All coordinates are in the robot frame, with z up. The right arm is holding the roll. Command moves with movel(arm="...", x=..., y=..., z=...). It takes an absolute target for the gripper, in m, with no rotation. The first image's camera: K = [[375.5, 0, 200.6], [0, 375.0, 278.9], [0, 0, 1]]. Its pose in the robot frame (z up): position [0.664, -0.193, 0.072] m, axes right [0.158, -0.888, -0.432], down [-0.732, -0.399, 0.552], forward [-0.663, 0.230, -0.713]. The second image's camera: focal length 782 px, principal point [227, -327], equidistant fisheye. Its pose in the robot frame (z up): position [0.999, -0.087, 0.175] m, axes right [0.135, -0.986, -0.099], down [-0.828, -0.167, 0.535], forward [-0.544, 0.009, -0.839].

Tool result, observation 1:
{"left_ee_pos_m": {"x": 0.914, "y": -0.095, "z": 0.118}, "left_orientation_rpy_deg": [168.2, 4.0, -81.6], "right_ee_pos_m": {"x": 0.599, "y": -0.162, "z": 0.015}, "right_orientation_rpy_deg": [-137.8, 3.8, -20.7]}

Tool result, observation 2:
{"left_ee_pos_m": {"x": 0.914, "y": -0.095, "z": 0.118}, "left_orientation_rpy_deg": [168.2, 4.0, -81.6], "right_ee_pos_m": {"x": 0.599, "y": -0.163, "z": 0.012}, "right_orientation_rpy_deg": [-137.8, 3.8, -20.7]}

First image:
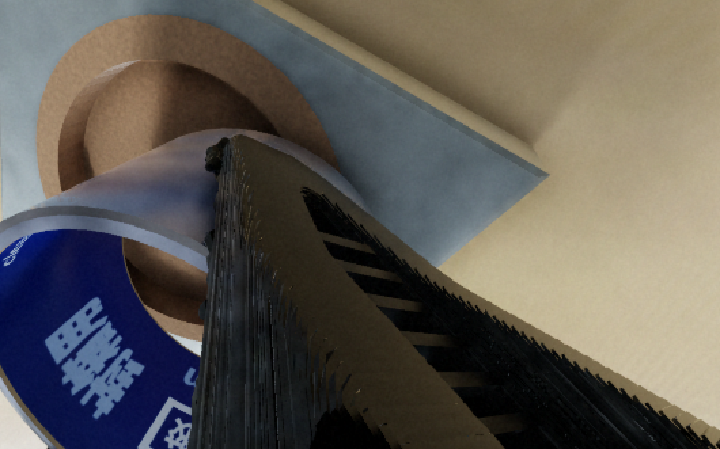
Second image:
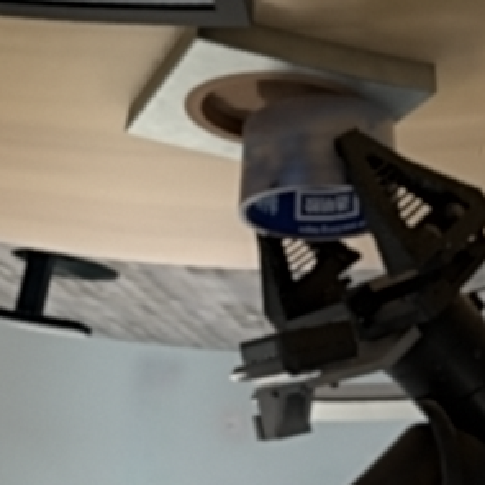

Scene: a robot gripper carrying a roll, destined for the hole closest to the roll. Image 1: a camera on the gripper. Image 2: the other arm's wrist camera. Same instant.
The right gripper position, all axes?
{"x": 0.599, "y": -0.163, "z": 0.012}
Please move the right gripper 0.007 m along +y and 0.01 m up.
movel(arm="right", x=0.599, y=-0.156, z=0.022)
